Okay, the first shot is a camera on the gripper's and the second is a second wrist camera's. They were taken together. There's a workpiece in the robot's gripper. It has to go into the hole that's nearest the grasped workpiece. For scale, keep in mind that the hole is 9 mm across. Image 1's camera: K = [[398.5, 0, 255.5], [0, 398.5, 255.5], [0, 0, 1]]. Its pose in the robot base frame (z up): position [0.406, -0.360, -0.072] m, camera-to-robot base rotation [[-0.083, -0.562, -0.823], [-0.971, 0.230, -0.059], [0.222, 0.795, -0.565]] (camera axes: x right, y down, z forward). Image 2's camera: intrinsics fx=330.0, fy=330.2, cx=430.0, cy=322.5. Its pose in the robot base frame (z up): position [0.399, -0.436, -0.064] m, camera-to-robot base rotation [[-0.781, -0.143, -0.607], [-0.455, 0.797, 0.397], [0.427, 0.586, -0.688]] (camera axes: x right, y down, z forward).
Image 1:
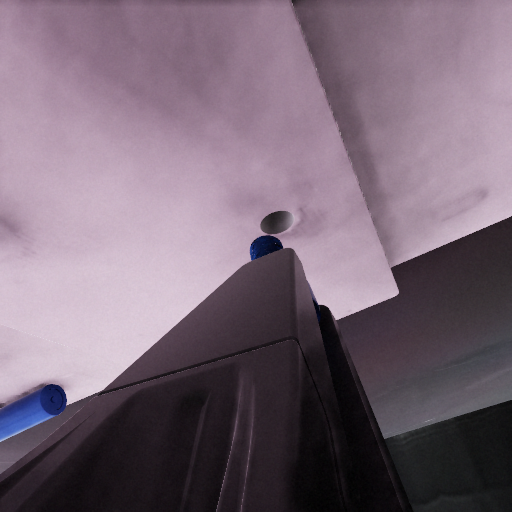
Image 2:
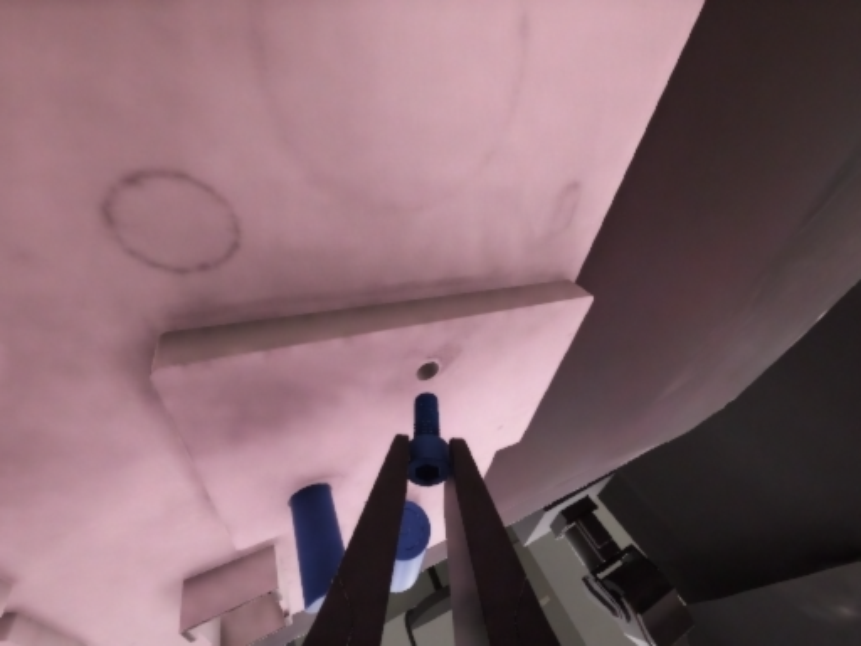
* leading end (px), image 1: [265, 249]
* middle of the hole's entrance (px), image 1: [277, 223]
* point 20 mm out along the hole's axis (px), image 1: [299, 287]
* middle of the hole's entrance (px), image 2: [427, 371]
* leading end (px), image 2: [426, 400]
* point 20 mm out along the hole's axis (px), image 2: [454, 414]
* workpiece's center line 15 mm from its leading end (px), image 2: [426, 434]
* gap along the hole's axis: 9.0 mm
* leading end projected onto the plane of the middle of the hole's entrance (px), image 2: [415, 381]
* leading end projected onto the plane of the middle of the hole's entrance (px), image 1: [257, 221]
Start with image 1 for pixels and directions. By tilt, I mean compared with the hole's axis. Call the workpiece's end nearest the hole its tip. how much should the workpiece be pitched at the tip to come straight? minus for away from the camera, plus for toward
+26°
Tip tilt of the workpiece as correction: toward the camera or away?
As correction, the tip should be tilted 26° toward the camera.
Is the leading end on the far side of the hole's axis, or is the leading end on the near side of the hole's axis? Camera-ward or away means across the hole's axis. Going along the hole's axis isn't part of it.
near side
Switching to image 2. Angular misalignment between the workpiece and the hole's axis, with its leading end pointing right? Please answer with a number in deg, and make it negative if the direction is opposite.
+19
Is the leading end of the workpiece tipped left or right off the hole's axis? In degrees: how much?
right, 19 degrees
